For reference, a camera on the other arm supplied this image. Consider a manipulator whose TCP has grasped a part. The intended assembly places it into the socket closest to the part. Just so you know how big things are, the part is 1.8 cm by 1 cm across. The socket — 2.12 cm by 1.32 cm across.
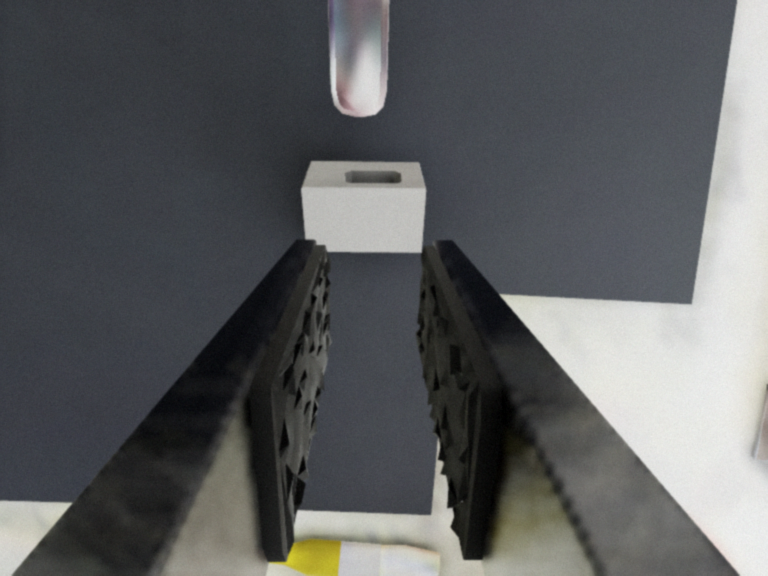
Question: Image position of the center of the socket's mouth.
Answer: [372, 176]

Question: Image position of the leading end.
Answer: [359, 115]

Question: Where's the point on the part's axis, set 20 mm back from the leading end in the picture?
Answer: [359, 48]

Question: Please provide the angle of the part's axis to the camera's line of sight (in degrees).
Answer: 78

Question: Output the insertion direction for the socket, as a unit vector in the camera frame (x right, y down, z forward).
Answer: [-0.02, 0.83, 0.55]

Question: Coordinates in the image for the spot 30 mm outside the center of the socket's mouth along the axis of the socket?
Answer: [373, 90]

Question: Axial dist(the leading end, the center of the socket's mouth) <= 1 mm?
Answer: no

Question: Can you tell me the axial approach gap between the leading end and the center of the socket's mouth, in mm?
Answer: 22.8

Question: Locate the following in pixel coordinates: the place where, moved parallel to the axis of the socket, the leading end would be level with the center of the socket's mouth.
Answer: [360, 179]

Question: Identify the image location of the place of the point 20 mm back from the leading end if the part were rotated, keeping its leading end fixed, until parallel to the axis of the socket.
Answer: [358, 48]

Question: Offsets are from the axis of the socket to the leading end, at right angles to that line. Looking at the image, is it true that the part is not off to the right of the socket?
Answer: Yes

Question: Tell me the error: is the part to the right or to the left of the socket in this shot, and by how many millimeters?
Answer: To the left, 4.8 millimeters

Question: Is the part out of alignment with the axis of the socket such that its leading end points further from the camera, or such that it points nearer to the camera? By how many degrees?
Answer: 1 degree nearer

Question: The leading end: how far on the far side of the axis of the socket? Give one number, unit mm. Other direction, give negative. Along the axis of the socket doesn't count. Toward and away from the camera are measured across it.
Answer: -3.2

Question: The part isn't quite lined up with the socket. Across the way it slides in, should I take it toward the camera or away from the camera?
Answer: away

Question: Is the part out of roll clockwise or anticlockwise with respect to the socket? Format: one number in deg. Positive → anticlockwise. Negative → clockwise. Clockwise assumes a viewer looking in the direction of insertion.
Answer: -3

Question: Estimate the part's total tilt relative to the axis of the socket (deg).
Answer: 1
